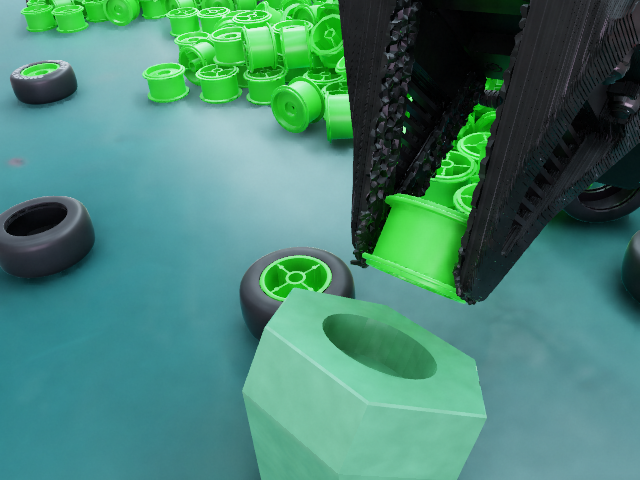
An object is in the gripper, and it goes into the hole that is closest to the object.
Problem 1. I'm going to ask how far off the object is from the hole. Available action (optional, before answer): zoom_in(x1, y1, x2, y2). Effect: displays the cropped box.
zoom_in(260, 160, 500, 400)
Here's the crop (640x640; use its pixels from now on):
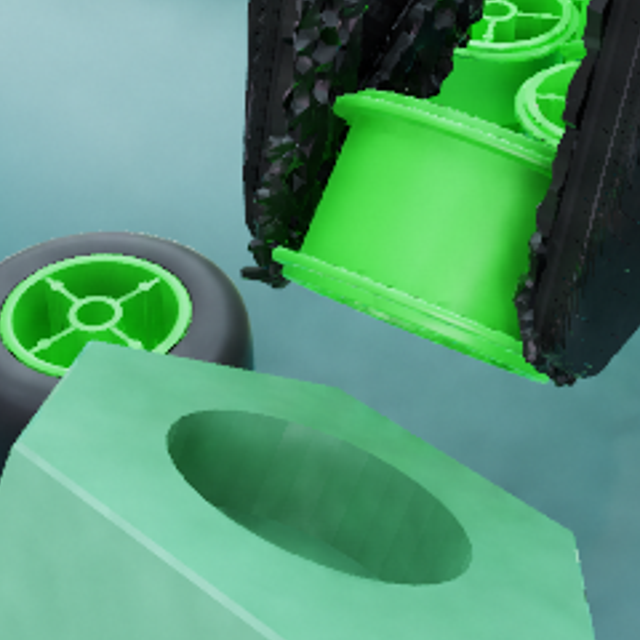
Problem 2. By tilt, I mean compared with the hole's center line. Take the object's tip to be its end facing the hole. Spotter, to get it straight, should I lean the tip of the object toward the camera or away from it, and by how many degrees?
Away from the camera, 17.2°
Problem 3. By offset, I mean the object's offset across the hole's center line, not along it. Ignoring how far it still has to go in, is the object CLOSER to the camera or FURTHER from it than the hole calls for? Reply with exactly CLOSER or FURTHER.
FURTHER
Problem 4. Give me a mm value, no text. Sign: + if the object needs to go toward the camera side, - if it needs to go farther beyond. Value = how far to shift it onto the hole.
4.4
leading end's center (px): (411, 329)
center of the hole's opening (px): (319, 490)
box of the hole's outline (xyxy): [166, 410, 472, 585]
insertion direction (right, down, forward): [-0.33, 0.91, 0.26]
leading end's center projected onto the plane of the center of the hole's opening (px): (345, 486)
